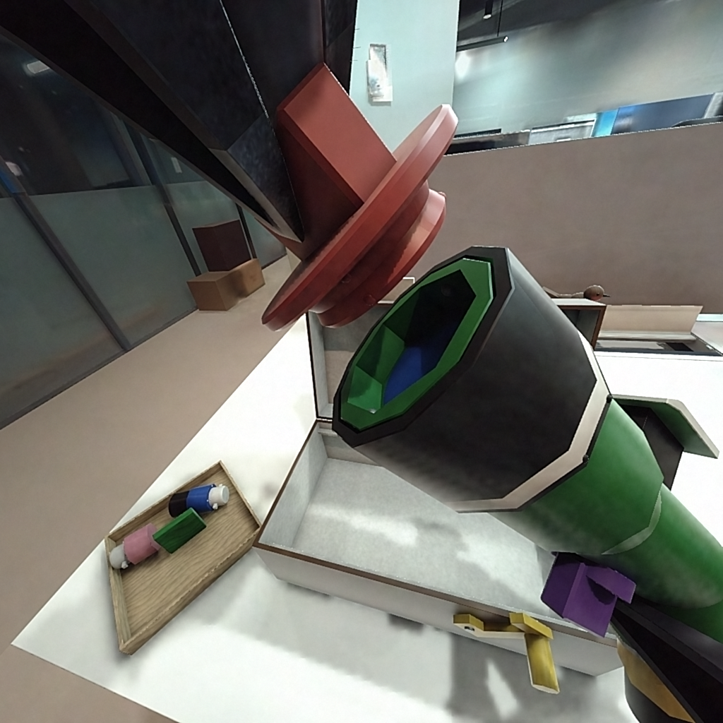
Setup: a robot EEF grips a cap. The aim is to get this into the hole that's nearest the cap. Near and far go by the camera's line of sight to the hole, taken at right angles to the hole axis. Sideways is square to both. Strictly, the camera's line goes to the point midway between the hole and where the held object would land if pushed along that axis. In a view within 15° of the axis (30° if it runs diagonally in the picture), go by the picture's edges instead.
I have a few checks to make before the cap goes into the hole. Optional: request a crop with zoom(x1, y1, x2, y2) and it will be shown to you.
zoom(210, 100, 600, 490)
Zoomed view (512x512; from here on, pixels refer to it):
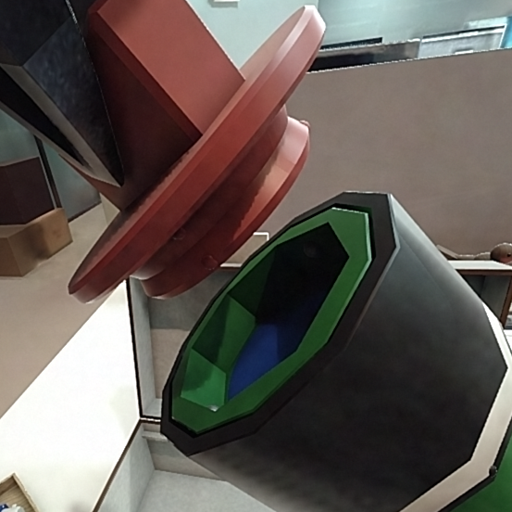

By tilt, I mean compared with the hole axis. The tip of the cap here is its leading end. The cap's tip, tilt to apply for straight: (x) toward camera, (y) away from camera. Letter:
x

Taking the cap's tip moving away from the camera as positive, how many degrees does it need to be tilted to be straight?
-6°

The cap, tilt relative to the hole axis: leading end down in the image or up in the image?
down

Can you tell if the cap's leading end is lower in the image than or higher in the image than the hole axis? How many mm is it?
10.0 mm higher

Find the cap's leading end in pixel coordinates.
(221, 219)

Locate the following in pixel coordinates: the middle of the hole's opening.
(250, 313)

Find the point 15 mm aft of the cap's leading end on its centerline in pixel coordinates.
(163, 158)

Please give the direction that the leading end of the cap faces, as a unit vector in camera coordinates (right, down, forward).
[0.71, 0.57, 0.41]

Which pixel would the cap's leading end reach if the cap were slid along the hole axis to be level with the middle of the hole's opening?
(279, 271)

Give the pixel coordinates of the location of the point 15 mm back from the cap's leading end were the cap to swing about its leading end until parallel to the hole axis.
(159, 162)

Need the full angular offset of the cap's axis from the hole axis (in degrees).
7
